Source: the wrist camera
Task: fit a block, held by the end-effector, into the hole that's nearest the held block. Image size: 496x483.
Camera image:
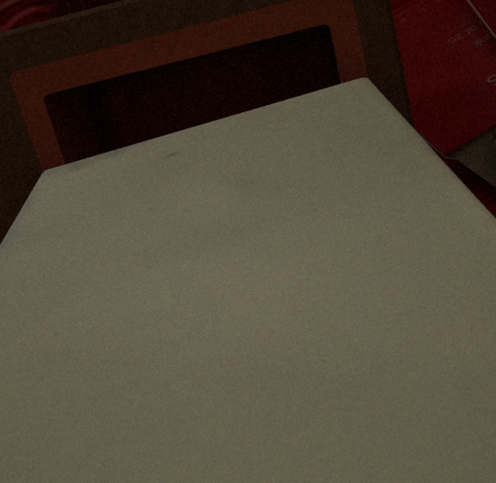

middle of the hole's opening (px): [225, 213]
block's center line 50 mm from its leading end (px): [271, 402]
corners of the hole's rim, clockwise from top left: [41, 95], [329, 23], [394, 321], [137, 374]
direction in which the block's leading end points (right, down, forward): [-0.09, -0.40, 0.91]
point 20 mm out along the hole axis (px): [217, 236]
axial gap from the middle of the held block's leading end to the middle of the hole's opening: 27.8 mm
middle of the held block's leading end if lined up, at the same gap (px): [214, 247]
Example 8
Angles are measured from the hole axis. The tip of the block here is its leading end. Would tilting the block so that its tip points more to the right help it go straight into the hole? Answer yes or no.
yes
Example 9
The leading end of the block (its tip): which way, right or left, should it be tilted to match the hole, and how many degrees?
Right, 8°
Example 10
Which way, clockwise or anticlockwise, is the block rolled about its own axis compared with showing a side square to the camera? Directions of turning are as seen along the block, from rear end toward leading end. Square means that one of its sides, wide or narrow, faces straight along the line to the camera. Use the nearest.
anticlockwise
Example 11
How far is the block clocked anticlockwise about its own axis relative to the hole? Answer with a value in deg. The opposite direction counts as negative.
2
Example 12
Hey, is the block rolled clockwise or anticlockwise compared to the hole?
anticlockwise
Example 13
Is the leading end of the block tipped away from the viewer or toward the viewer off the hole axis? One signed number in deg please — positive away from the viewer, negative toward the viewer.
-3
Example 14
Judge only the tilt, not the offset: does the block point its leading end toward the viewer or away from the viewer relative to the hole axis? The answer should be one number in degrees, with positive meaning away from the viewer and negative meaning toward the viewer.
-3
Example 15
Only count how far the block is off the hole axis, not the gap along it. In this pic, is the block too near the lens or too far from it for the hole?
Too far
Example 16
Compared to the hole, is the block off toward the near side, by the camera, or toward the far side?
Toward the far side, 6.2 mm.
